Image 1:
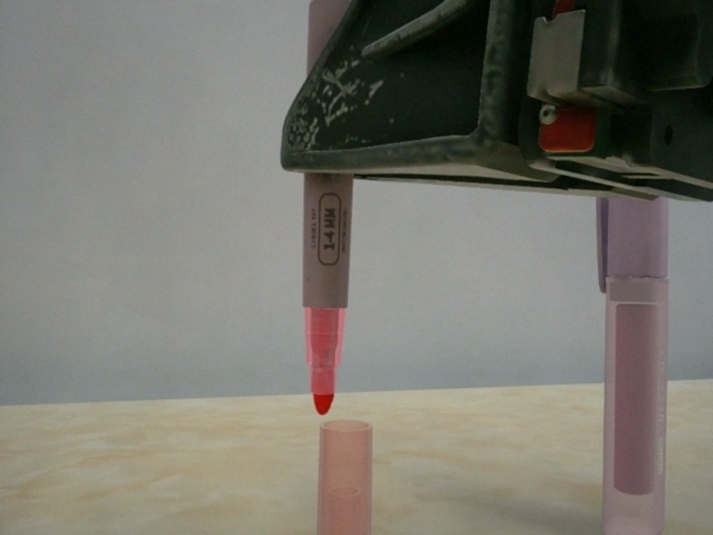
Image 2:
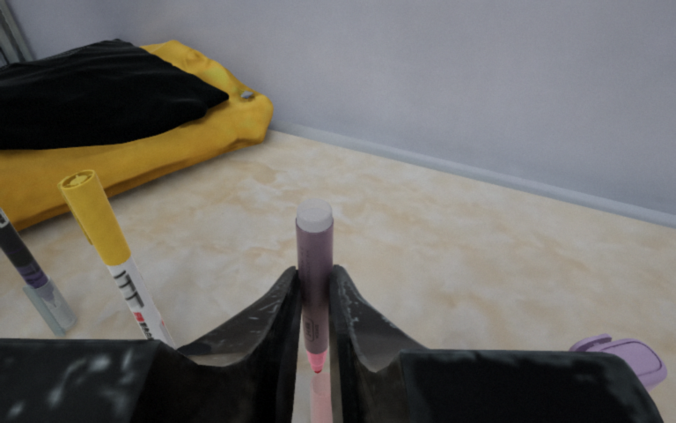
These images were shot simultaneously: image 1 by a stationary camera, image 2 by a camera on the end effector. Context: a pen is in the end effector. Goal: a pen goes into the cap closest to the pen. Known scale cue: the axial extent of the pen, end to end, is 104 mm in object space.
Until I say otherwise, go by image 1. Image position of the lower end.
(322, 415)
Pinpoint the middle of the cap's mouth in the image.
(346, 424)
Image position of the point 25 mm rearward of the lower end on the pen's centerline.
(325, 312)
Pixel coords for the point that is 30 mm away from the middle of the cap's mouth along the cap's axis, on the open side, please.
(349, 299)
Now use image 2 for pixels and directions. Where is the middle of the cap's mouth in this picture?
(323, 384)
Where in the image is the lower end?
(317, 371)
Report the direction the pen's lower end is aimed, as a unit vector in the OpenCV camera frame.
[-0.03, 0.75, 0.66]
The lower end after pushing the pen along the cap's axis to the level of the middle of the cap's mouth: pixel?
(317, 372)
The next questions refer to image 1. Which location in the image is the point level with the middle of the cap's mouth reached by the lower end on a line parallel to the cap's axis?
(322, 422)
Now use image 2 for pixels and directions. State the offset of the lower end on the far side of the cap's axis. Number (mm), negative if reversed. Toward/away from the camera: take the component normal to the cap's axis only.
5.6
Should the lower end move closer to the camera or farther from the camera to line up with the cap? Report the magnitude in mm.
5.6 mm closer
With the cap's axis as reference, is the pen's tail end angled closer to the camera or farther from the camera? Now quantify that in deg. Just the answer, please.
1 degree closer
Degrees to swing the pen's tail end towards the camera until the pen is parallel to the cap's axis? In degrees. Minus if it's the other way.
-1
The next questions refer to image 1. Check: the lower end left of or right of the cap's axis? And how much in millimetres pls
5.9 mm left
